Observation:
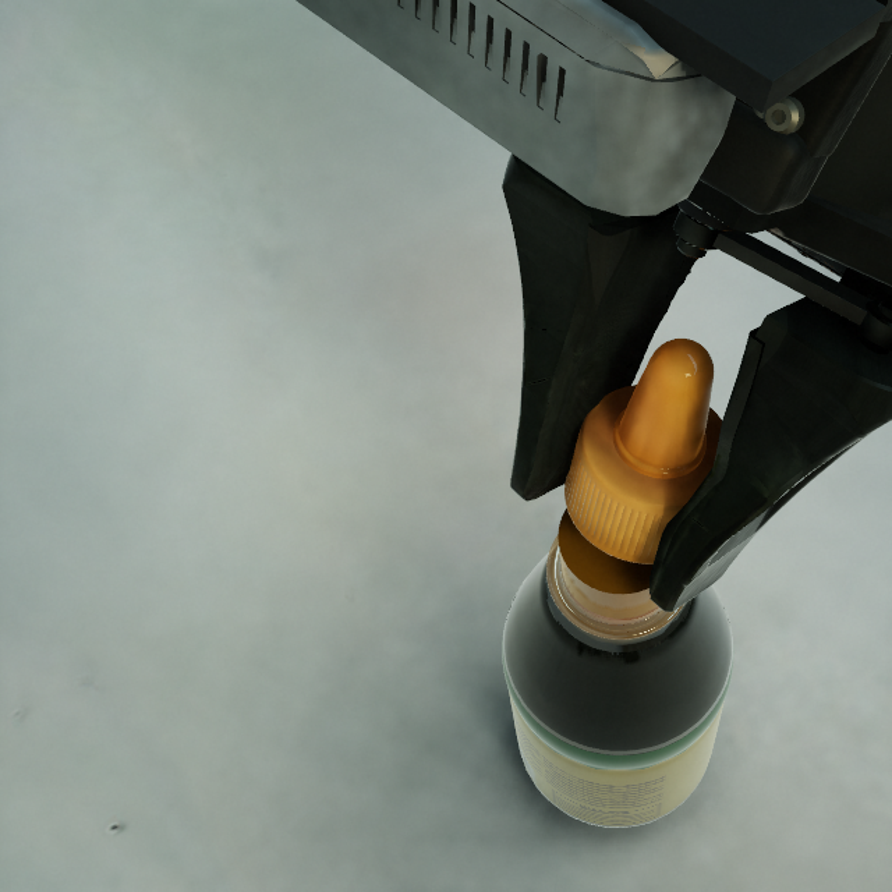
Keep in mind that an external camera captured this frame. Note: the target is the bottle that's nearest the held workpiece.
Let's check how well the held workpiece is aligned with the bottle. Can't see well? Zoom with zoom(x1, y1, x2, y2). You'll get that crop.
zoom(440, 280, 780, 620)
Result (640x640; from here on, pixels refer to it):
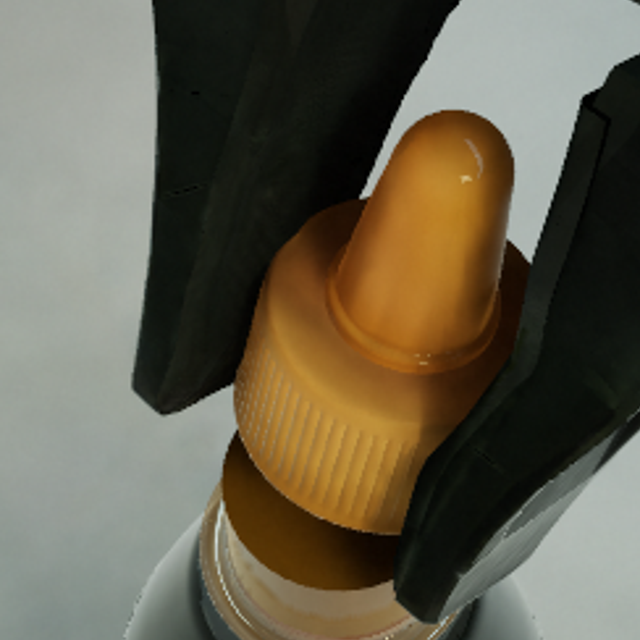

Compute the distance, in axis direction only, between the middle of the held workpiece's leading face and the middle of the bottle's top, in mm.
6.2

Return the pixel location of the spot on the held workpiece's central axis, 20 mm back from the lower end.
(411, 302)

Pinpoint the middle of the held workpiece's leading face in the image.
(376, 413)

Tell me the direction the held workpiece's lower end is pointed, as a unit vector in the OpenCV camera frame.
[-0.07, 0.59, 0.80]

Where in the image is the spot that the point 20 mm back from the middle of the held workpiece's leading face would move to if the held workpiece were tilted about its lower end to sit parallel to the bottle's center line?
(381, 330)

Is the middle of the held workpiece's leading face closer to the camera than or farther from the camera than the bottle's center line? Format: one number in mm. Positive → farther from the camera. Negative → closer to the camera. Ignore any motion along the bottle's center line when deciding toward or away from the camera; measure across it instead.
5.5

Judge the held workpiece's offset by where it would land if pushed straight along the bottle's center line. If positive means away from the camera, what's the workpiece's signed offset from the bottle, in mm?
+5.5 mm

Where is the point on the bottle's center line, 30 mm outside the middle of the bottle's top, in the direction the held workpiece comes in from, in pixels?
(341, 362)

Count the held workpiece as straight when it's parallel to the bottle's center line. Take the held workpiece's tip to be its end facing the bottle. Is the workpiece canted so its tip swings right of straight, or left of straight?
Left

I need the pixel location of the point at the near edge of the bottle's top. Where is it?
(333, 592)

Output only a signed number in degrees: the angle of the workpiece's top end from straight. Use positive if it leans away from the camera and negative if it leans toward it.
11

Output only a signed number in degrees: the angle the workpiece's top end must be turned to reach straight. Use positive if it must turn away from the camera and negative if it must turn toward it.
-11

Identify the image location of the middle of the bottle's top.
(338, 481)

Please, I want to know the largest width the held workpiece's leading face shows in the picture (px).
292

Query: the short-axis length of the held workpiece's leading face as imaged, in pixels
233
